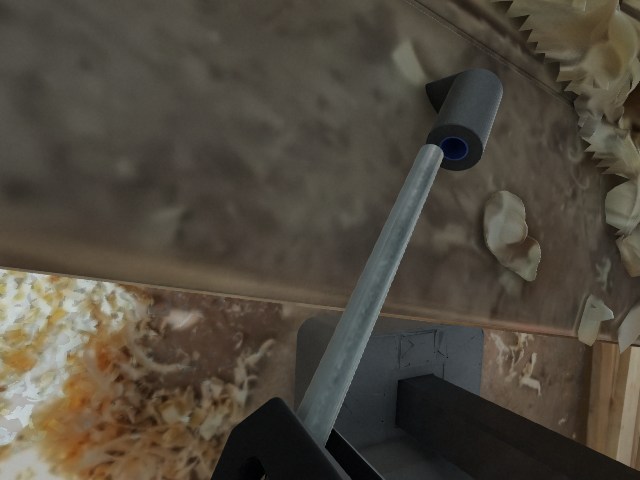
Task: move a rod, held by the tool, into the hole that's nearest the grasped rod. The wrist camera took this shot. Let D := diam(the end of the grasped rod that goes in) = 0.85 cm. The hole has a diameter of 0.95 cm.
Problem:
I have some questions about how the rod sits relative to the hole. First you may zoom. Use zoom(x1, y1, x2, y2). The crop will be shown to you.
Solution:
zoom(370, 80, 510, 220)
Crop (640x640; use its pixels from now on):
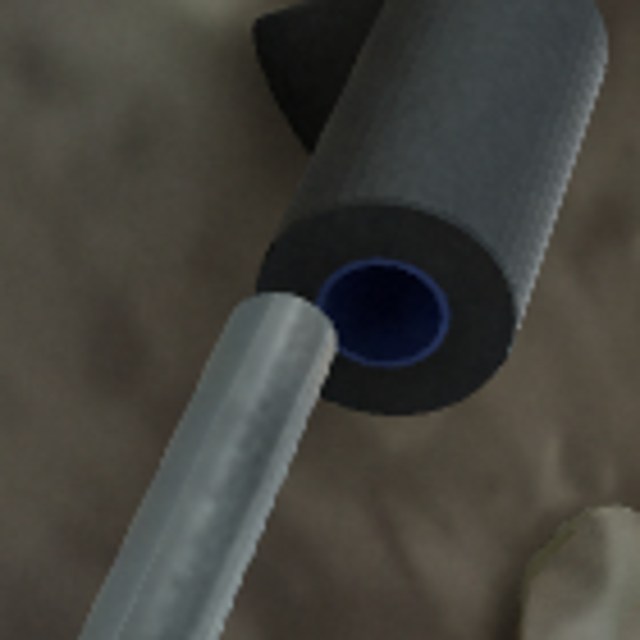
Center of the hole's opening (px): [381, 314]
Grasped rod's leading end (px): [283, 331]
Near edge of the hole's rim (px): [401, 268]
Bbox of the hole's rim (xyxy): [322, 265, 441, 361]
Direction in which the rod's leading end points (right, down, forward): [0.41, -0.72, 0.56]
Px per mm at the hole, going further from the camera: 10.2
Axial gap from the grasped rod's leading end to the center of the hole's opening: 12.5 mm
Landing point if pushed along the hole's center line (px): [325, 238]
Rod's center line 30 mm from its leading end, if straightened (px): [166, 594]
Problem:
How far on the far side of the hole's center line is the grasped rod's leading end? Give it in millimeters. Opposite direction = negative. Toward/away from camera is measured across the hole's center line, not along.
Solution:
-5.1
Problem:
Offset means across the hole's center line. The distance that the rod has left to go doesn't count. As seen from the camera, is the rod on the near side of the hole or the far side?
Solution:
near
